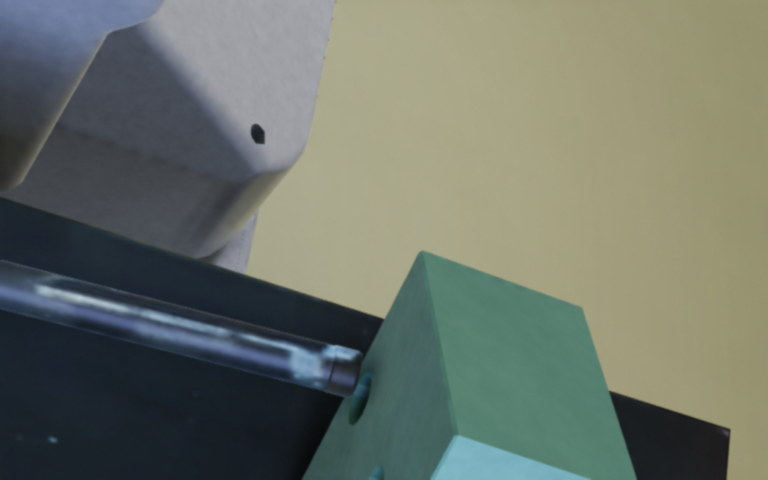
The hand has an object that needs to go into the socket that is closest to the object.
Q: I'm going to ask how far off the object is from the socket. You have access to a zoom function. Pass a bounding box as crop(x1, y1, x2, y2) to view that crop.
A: crop(190, 250, 420, 480)
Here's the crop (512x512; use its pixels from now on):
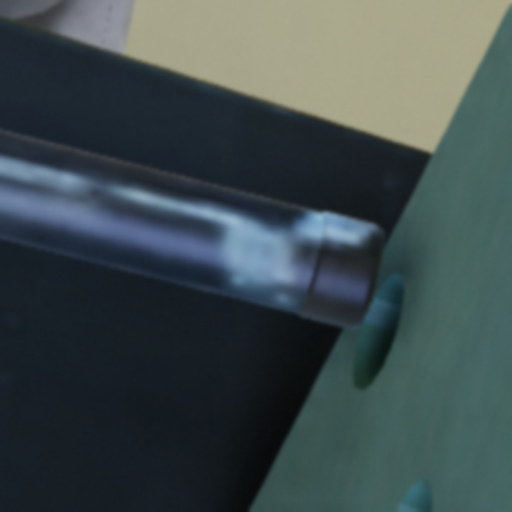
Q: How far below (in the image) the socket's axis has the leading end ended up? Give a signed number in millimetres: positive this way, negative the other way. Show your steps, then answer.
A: Leading end at [371, 278], socket at [378, 331]
Gap along the axis ≈ 3.4 mm
Pushed straight in, it lands at [400, 288]
Its miss has a component of 48.2 px toward the top of the picture
Scale that way ≈ 9.69 px/mm
Offset = 48.2 / 9.69 = 5.0 mm
=> -5.0
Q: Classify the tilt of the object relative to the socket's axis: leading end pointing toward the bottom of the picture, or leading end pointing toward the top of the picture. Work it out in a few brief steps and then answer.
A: Leading end at [371, 278]
30 mm back along its center line: [89, 206]
If it were straight, that would be at [100, 187]
The difference has a component of 21.9 px toward the bottom of the picture
At about 9.86 px/mm, that's 21.9 / 9.86 = 2.2 mm
Its tail end leans asin(2.2 / 30) = 4° that way, so its leading end points toward the top of the picture
=> up
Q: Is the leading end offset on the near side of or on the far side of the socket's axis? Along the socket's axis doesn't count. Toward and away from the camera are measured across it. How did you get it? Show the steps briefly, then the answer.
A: Leading end at [371, 278], socket at [378, 331]
Gap along the axis ≈ 3.4 mm
Pushed straight in, it lands at [400, 288]
Its miss has a component of 7.5 px to the near side
Scale that way ≈ 2.69 px/mm
Offset = 7.5 / 2.69 = 2.8 mm
=> near side
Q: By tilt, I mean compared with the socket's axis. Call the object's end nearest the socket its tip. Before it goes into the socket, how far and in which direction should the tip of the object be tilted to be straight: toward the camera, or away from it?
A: 7° away from the camera
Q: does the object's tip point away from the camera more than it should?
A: no
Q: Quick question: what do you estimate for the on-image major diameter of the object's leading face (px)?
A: 107
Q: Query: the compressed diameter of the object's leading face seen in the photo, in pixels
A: 16
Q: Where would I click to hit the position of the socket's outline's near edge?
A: [395, 337]
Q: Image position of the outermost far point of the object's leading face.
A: [363, 275]
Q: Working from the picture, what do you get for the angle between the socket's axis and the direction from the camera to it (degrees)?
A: 74
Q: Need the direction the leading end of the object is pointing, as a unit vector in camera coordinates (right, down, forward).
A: [0.96, 0.25, 0.15]
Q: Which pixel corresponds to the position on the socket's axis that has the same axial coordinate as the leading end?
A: [348, 322]
